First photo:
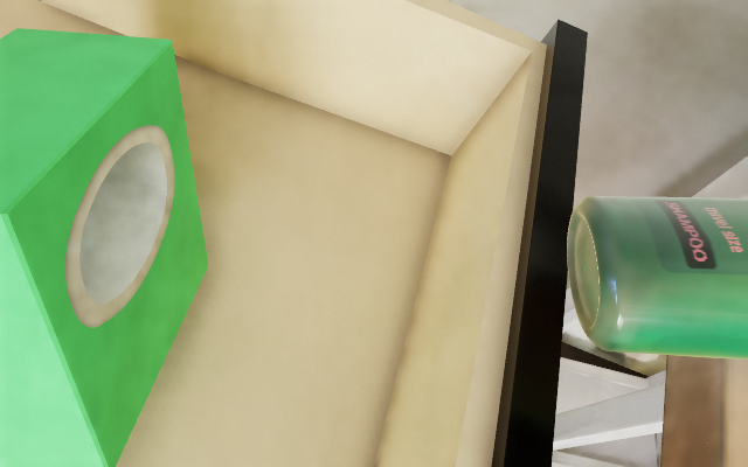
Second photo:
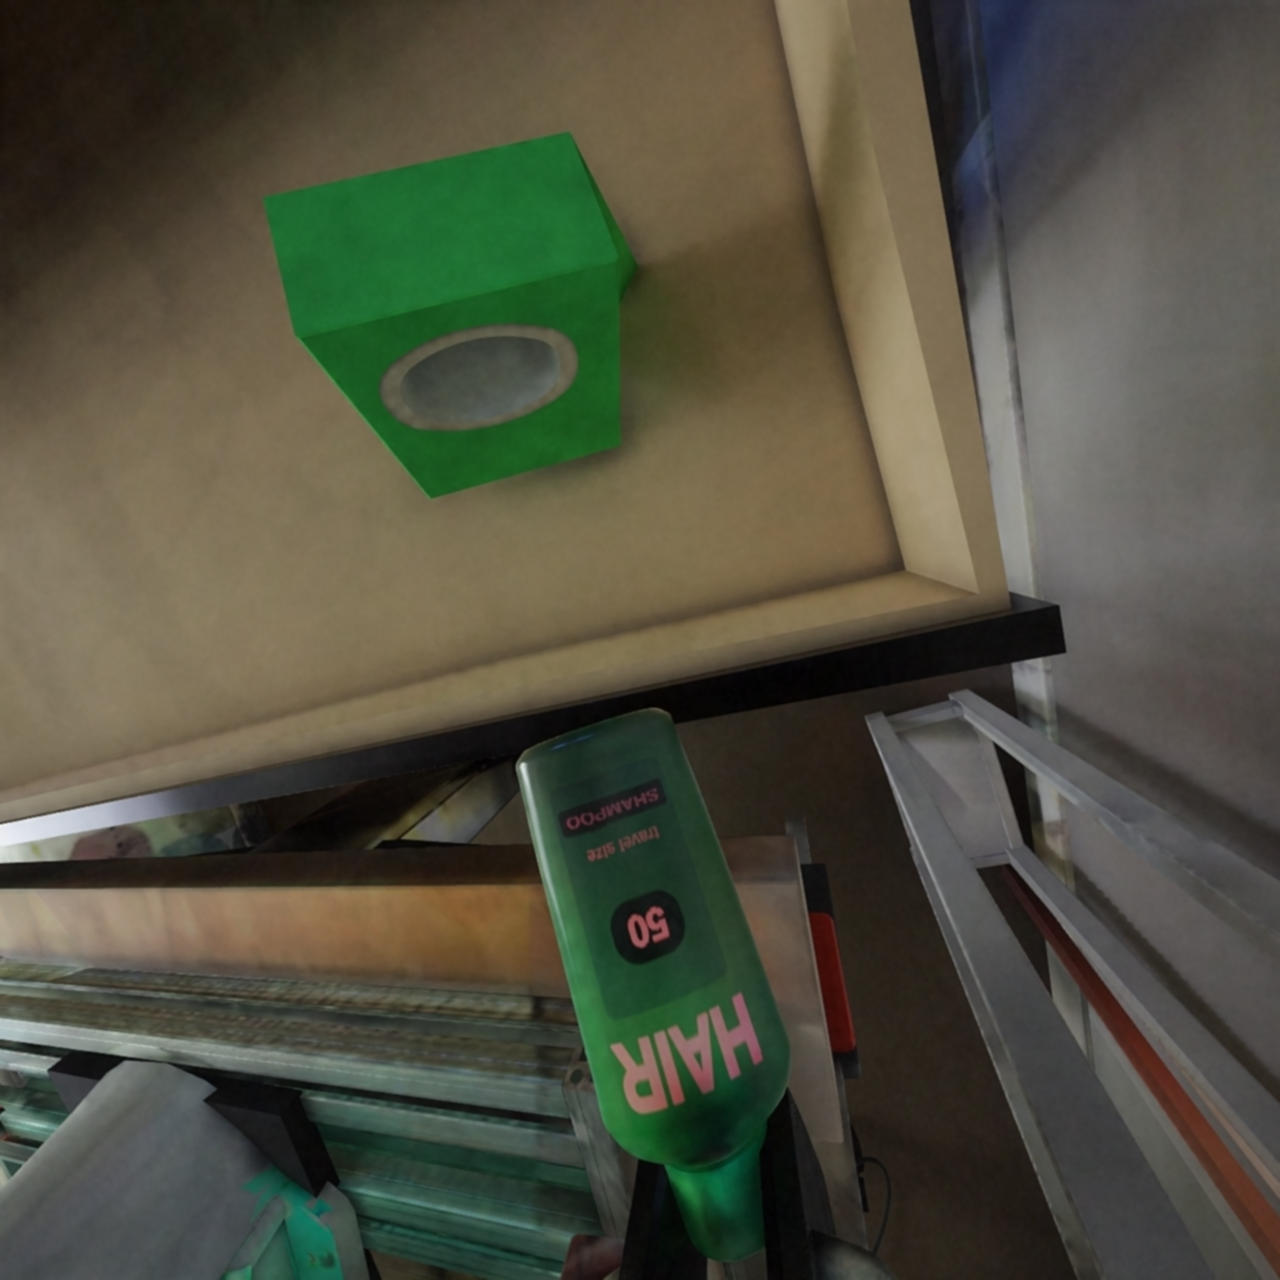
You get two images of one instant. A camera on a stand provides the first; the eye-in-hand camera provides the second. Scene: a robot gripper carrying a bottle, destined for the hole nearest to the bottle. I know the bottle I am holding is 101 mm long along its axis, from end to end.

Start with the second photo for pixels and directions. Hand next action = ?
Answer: Tilt the bottle's back end 4 degrees away from the camera, pivoting on its leading end. Shift the bottle 3.0 mm towards the camera. Then push it straight in.
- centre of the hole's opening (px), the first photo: [129, 218]
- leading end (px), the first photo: [581, 268]
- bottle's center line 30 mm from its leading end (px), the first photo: [722, 273]
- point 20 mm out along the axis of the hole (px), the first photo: [216, 225]
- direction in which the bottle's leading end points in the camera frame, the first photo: [-1.00, -0.03, 0.08]
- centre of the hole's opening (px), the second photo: [483, 382]
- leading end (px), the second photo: [591, 729]
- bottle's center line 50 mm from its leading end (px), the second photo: [656, 941]
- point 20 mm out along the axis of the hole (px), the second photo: [502, 443]
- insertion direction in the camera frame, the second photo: [-0.32, -0.93, 0.18]
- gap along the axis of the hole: 102.0 mm
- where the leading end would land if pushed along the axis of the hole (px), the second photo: [485, 390]
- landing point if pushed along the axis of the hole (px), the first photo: [131, 229]
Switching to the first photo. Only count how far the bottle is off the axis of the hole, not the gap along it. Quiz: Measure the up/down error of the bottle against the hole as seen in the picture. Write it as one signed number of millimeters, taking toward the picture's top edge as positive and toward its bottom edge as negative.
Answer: -2.5 mm
